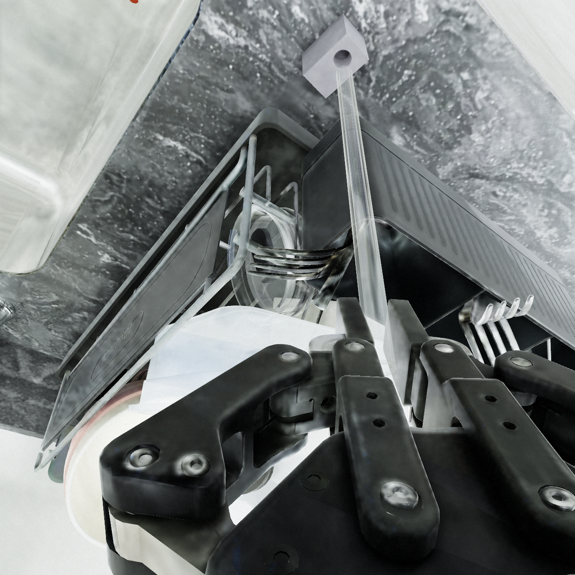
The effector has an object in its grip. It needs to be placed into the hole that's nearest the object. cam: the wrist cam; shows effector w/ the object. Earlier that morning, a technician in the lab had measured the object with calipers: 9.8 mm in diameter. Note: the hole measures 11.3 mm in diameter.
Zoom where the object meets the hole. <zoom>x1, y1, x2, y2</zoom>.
<zoom>290, 40, 390, 140</zoom>
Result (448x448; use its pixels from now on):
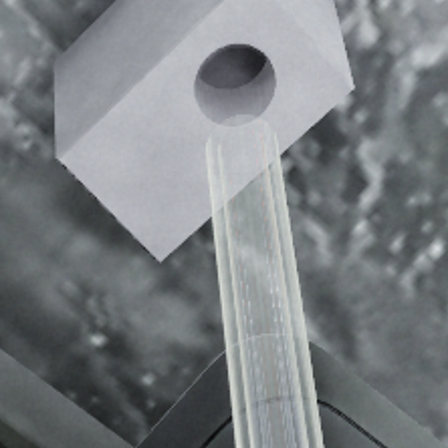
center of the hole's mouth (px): [234, 85]
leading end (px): [241, 150]
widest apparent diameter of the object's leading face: 75 px
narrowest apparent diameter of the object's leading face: 68 px
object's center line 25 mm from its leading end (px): [253, 240]
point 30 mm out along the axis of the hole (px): [250, 186]
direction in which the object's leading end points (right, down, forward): [0.02, -0.77, 0.64]
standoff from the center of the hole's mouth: 10 mm
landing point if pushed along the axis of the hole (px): [236, 116]

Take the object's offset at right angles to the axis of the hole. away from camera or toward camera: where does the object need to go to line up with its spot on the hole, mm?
toward camera, 4 mm

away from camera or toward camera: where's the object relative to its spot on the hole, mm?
away from camera, 4 mm

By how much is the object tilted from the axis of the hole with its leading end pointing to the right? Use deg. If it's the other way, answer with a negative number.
1
